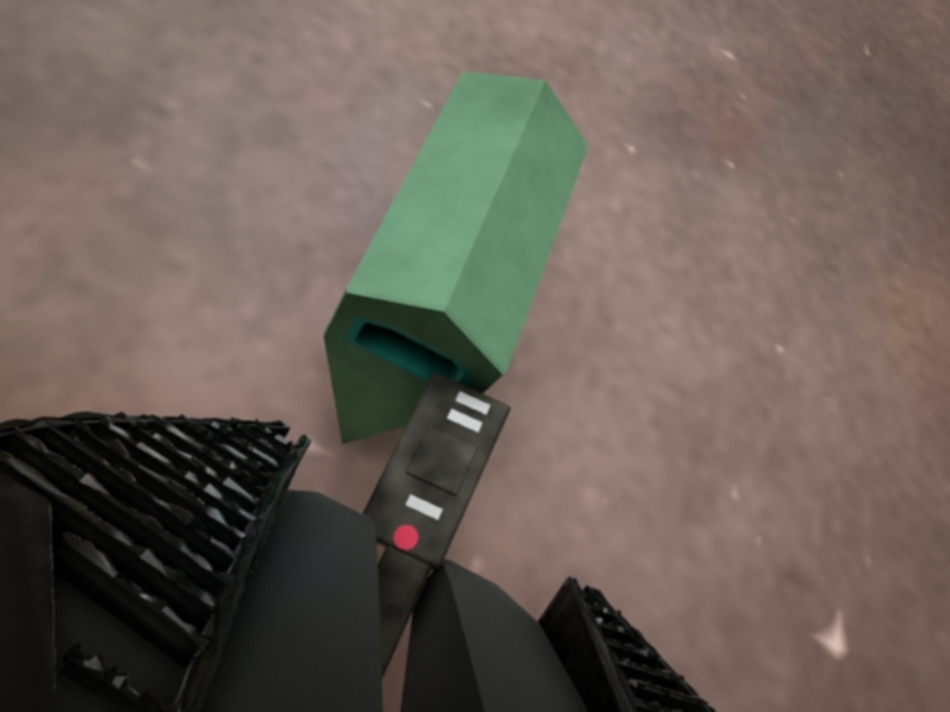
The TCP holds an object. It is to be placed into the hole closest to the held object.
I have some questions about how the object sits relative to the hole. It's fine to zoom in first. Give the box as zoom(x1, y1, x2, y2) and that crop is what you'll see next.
zoom(300, 200, 710, 610)
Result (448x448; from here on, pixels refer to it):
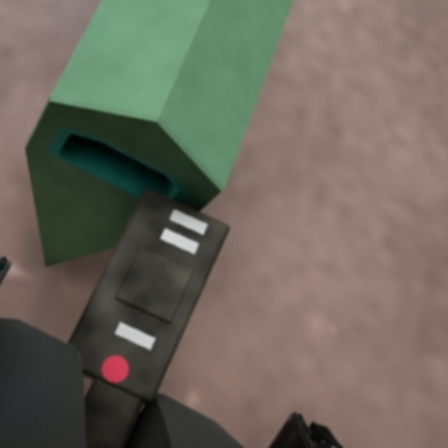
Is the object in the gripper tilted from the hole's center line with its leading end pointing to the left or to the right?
Right
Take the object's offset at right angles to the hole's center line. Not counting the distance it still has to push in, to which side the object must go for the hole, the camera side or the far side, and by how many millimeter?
To the camera side, 2.0 mm.
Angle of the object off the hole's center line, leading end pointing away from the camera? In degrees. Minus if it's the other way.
-9.4
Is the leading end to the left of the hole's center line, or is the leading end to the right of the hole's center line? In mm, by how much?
Right, 10.7 mm
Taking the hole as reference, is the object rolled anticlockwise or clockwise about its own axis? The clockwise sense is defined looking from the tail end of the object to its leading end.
Anticlockwise
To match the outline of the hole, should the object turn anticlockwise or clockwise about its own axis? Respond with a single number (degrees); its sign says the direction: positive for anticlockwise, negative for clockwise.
-14.3
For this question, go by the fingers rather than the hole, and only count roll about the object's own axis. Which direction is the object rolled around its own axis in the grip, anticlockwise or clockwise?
Anticlockwise
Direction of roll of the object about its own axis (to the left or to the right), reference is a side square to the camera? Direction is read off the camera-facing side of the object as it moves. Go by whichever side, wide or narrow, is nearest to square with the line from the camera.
Left
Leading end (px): (187, 210)
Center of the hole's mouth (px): (120, 169)
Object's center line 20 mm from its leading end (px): (124, 341)
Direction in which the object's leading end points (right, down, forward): [0.40, -0.83, 0.38]
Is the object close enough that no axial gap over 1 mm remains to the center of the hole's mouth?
Yes
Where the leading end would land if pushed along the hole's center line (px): (188, 206)
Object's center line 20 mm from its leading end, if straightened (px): (137, 339)
